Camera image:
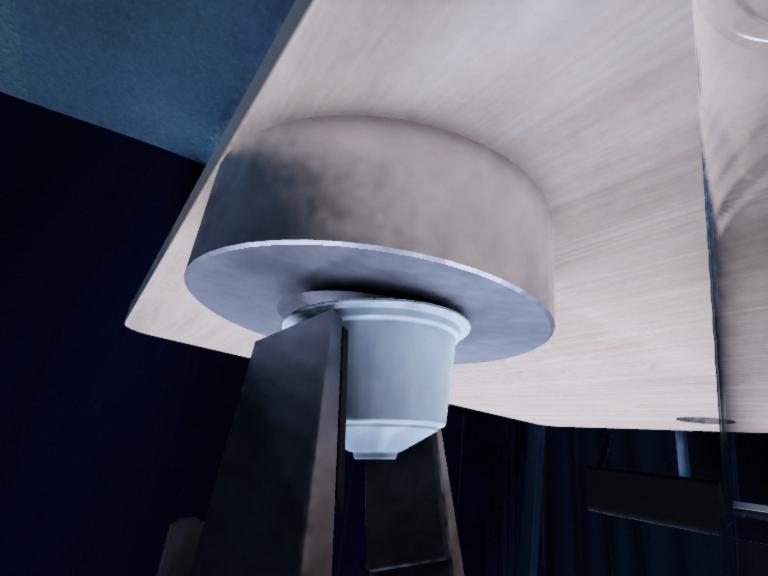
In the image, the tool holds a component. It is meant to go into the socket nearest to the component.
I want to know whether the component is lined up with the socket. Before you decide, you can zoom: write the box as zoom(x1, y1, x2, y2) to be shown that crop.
zoom(210, 60, 630, 480)
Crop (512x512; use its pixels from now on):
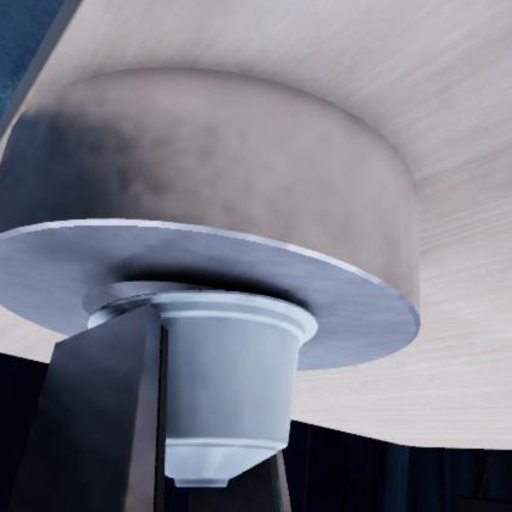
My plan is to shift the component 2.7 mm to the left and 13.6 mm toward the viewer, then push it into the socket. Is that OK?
No. That move goes the wrong way. Swing the component's rear end 7 degrees to the left, pivoting on its leading end. Move the component 2.7 mm to the left and 13.6 mm away from the viewer. Then push it straight in.
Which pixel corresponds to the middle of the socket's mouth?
[192, 322]
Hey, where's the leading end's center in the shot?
[203, 325]
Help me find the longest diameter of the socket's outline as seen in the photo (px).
226
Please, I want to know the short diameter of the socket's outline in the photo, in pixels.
63
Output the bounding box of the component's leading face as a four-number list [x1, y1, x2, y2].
[87, 284, 316, 352]
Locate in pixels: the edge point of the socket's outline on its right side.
[302, 338]
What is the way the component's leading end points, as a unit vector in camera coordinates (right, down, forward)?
[0.00, -0.93, 0.37]
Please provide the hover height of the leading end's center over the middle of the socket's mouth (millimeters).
4.1
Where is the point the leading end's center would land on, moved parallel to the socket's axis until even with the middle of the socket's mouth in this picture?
[205, 309]
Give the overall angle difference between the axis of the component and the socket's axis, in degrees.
7
